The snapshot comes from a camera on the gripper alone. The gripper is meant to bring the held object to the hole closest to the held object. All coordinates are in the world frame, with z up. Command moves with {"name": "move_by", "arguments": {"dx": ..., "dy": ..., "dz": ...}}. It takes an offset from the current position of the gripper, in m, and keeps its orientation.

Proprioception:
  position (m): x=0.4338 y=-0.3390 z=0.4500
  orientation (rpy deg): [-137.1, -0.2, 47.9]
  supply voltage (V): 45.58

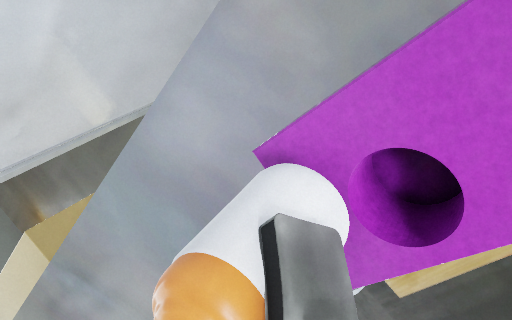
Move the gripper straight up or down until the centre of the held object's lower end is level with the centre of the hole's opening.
{"name": "move_by", "arguments": {"dx": 0.0000, "dy": 0.0000, "dz": -0.0167}}
